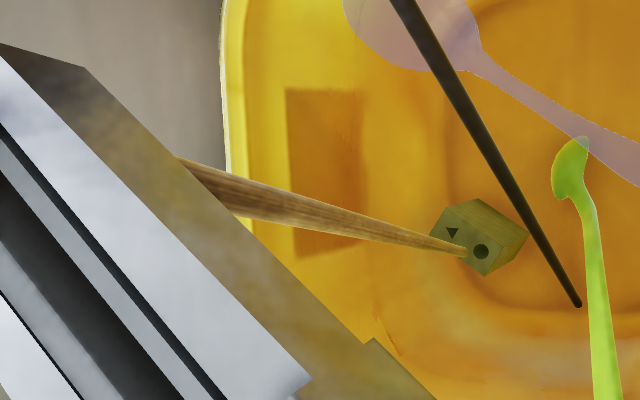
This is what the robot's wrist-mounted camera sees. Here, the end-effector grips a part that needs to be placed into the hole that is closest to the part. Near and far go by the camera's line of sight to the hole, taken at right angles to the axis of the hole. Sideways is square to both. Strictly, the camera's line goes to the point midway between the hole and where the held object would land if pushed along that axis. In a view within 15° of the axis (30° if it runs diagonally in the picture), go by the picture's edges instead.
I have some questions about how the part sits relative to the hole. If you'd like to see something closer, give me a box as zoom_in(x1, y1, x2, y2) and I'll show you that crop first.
zoom_in(440, 210, 540, 310)
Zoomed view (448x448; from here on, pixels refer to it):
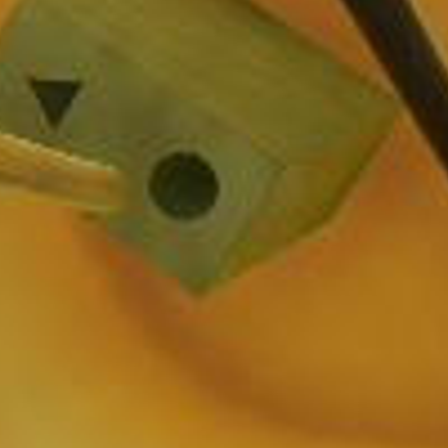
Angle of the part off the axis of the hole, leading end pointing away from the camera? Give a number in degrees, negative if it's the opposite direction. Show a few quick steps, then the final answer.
Leading end at [108, 190]
20 mm back along its center line: [40, 173]
If it were straight, that would be at [20, 232]
The difference has a component of 41.6 px toward the camera
At about 12.97 px/mm, that's 41.6 / 12.97 = 3.2 mm
Its rear end leans asin(3.2 / 20) = 9° that way, so its leading end points away from the camera
Answer: 9
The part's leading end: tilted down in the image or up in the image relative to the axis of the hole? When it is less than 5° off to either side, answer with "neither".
Down
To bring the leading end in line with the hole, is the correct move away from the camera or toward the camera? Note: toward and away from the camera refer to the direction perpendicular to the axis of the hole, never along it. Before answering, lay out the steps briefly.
Leading end at [108, 190], hole at [183, 186]
Gap along the axis ≈ 9.4 mm
Pushed straight in, it lands at [146, 173]
Its miss has a component of 27.2 px away from the camera
Scale that way ≈ 11.96 px/mm
Offset = 27.2 / 11.96 = 2.3 mm
Answer: Toward
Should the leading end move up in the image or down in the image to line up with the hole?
Down
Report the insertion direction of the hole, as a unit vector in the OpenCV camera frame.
[0.49, -0.09, 0.87]
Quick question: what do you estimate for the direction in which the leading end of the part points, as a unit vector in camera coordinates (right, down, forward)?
[0.42, 0.13, 0.90]
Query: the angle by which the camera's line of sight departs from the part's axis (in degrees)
14°
